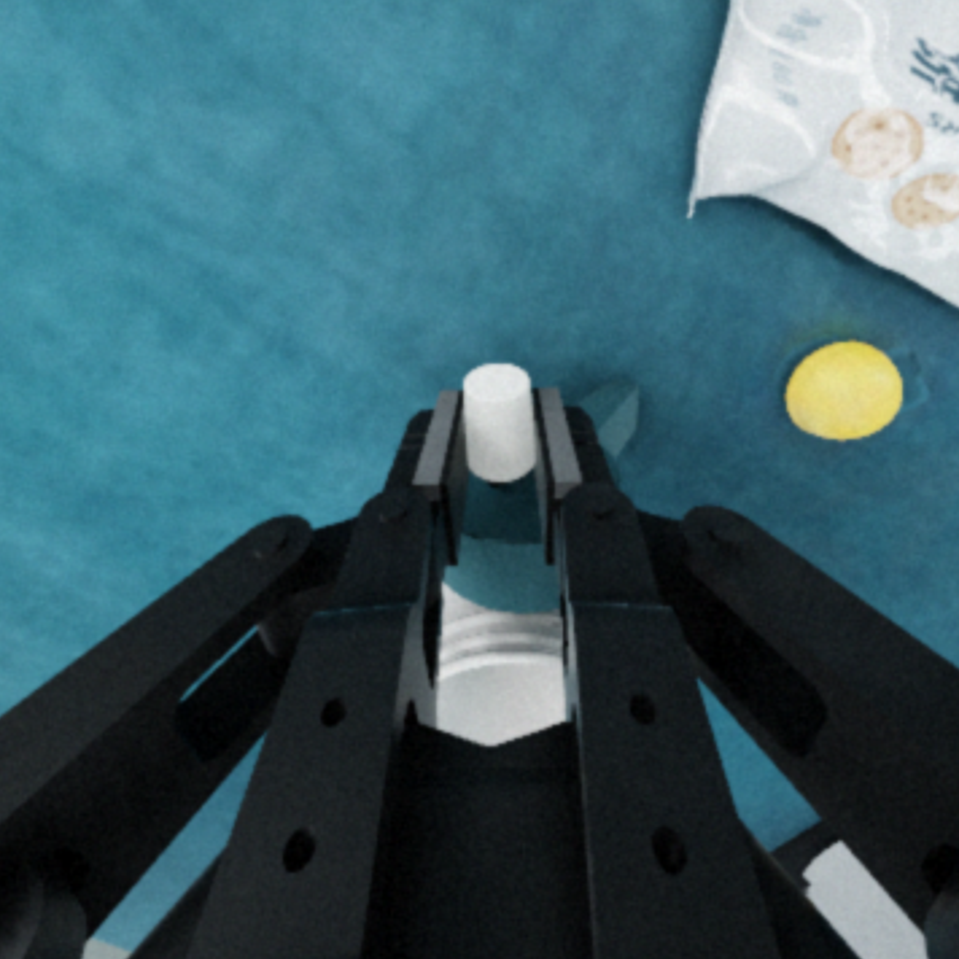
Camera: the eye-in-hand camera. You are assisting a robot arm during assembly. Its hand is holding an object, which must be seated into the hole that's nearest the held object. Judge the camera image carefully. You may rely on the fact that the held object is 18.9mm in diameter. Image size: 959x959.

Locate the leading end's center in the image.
[501, 455]
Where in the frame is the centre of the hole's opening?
[520, 468]
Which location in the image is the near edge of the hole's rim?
[522, 493]
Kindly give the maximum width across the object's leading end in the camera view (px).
71 px
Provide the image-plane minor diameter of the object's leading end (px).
52 px
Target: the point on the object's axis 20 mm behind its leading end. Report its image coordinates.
[497, 395]
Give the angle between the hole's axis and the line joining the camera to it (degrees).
56°
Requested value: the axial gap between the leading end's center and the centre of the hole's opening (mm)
15.1 mm
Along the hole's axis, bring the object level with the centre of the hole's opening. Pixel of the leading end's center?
[504, 502]
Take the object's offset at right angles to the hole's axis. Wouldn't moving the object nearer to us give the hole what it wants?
No
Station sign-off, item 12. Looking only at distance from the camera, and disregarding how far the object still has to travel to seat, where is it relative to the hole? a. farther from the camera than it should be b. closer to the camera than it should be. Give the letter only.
b
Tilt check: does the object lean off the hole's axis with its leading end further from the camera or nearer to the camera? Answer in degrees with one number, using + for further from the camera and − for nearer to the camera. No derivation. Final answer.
13
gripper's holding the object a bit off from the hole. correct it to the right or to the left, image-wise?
to the right
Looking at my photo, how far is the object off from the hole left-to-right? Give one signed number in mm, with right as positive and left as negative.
-5.2 mm
